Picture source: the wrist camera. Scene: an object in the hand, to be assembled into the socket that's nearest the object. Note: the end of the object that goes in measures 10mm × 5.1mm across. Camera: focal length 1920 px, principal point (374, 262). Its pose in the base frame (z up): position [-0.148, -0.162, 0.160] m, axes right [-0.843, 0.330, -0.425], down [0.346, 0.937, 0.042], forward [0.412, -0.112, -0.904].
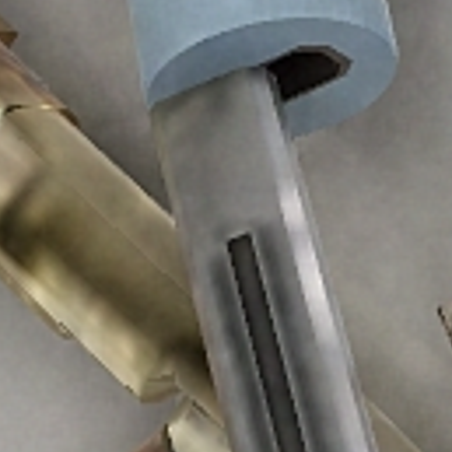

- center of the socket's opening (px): (272, 84)
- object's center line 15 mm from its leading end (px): (256, 268)
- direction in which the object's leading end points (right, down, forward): [-0.25, -0.90, 0.36]
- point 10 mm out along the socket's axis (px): (294, 197)
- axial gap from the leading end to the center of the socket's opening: 0.1 cm
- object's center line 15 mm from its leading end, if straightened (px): (242, 270)
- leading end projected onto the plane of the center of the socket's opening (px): (210, 86)

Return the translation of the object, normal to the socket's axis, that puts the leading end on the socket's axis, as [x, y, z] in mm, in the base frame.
[-3.5, 1.1, -3.5]

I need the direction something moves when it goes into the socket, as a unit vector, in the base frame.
[0.00, -0.95, -0.30]

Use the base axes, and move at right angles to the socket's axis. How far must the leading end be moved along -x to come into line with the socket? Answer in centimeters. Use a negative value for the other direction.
0.3

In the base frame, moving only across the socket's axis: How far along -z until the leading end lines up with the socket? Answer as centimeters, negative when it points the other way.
0.3

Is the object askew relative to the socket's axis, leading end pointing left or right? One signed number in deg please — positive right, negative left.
-4.0

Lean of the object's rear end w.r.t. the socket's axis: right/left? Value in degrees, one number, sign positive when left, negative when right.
-4.0

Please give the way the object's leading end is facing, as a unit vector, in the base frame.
[0.05, -0.97, -0.25]

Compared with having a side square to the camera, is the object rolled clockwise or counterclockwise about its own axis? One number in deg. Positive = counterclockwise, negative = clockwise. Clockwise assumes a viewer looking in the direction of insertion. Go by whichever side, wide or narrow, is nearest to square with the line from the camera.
17.4

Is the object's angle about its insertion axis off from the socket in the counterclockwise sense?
No.

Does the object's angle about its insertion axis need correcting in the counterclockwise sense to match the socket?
Yes.

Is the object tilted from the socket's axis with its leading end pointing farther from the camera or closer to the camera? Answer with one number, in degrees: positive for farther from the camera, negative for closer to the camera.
-1.1
